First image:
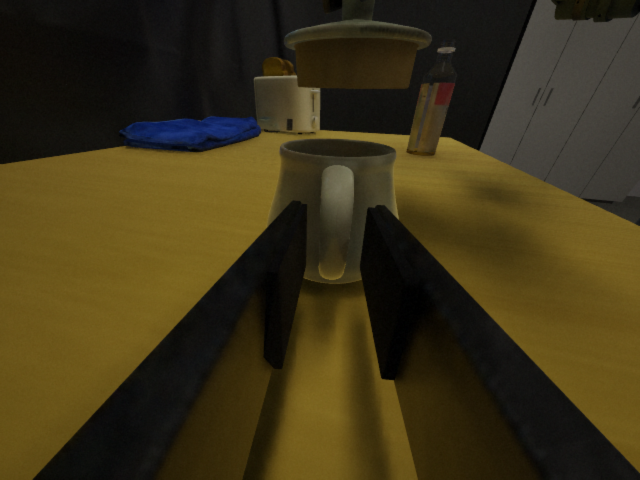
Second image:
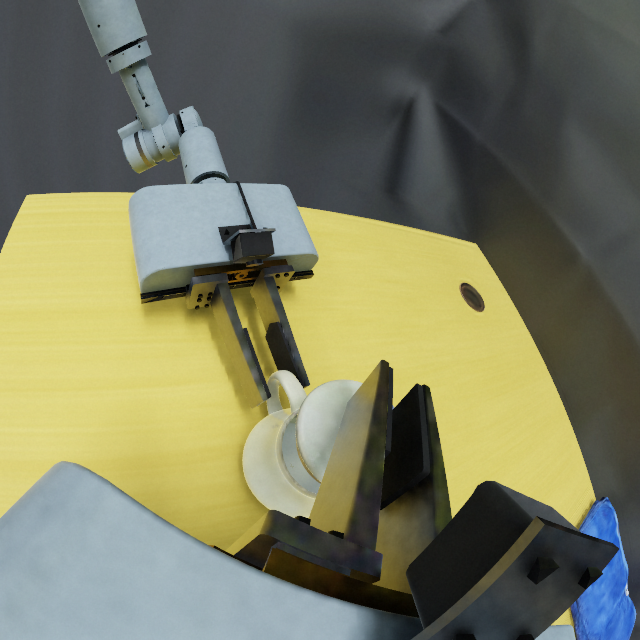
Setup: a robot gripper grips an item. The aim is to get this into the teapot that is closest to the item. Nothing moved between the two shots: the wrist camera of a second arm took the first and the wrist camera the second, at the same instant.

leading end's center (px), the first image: x=351, y=87
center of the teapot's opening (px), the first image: x=337, y=146
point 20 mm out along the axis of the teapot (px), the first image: x=340, y=103
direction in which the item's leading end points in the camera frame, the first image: [-0.01, 0.81, 0.58]
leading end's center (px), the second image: x=341, y=444
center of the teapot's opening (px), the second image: x=327, y=449
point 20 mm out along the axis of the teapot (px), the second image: x=342, y=442
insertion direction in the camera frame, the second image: [-0.40, 0.53, 0.74]
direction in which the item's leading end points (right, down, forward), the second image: [-0.38, 0.59, 0.71]
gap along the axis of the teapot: 26.5 mm
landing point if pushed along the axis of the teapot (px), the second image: x=321, y=453
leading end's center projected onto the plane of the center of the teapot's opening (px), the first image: x=346, y=146
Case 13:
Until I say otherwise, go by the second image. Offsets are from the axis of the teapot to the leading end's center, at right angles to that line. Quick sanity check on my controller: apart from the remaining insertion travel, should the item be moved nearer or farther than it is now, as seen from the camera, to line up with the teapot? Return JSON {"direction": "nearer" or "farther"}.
{"direction": "farther"}
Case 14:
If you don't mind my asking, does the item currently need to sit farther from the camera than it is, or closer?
farther
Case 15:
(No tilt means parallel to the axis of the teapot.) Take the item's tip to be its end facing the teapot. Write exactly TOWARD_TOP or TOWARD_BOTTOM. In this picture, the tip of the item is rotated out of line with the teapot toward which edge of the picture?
TOWARD_BOTTOM
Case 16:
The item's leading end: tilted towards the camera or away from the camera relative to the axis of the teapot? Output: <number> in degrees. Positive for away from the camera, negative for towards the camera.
-1
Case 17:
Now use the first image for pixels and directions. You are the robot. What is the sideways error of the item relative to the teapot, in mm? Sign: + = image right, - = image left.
+5.0 mm
